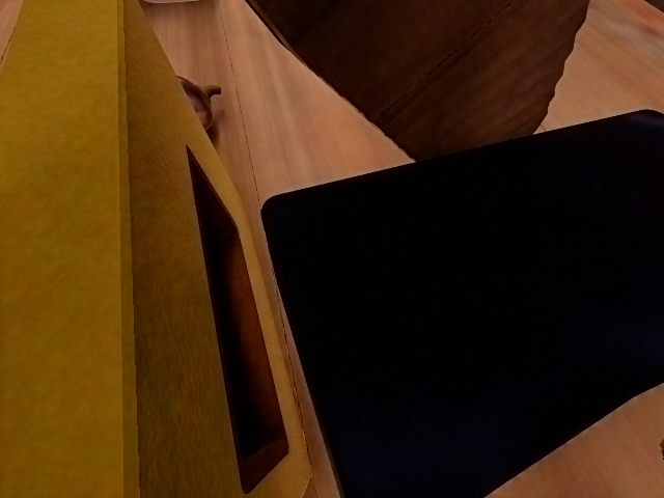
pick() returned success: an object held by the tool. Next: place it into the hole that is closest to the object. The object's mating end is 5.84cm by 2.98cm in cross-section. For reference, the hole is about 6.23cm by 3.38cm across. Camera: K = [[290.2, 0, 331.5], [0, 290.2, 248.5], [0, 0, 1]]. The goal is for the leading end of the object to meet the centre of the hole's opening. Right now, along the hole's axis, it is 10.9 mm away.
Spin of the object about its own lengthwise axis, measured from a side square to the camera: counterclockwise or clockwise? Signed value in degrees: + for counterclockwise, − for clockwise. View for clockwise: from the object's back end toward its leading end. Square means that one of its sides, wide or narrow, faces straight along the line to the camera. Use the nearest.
-18

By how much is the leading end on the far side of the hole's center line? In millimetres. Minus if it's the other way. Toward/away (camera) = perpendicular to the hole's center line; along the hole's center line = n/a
-12

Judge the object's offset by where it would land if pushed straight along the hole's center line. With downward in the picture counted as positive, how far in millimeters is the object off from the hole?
+14 mm

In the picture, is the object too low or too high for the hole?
It's too low in the picture.

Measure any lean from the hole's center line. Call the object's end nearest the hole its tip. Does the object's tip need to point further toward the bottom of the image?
Yes

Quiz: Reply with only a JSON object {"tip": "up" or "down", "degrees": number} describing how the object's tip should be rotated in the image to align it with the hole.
{"tip": "down", "degrees": 2}

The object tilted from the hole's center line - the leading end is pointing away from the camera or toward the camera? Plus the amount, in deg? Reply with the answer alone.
toward, 7°

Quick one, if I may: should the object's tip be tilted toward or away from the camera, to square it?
Away

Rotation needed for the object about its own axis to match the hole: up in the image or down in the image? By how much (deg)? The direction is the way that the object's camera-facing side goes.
down, 8°
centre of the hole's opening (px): (238, 299)
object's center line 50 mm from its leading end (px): (502, 278)
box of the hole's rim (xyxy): [190, 157, 285, 466]
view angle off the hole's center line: 77°
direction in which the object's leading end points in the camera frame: [-0.94, 0.26, -0.23]
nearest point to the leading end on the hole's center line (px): (282, 284)
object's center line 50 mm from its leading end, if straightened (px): (518, 269)
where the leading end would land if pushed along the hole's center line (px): (244, 370)
